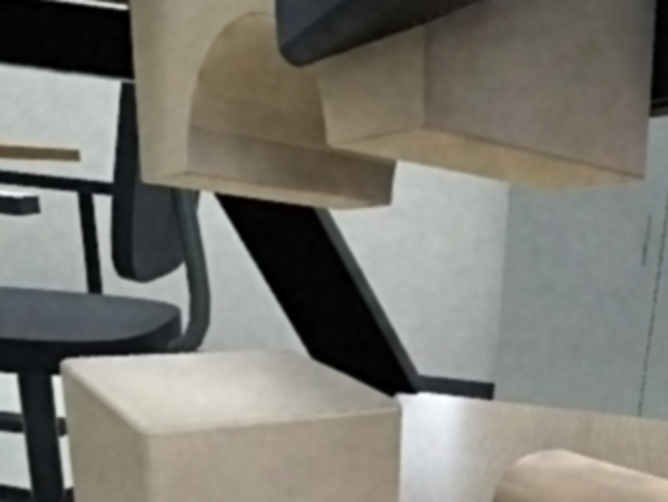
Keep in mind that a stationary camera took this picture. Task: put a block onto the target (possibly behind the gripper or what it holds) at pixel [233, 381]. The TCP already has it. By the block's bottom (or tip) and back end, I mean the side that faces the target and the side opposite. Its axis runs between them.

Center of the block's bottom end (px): (369, 181)
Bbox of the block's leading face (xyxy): [140, 128, 646, 210]
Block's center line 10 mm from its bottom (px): (368, 90)
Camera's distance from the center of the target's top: 10.7 cm
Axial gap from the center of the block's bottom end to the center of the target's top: 22.3 mm
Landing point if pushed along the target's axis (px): (365, 367)
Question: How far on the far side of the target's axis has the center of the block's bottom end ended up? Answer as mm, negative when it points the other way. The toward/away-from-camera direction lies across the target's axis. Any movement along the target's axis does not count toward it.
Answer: 10.0
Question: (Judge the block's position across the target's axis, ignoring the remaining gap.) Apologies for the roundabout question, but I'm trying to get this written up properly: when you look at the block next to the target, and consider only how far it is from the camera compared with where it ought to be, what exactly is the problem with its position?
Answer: It's too far from the camera
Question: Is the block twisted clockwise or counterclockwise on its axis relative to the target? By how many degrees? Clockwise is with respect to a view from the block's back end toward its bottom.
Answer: Counterclockwise, 3 degrees
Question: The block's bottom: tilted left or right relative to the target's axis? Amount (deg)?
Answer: Right, 1 degree
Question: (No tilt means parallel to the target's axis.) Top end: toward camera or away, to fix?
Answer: toward
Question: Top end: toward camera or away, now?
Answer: away
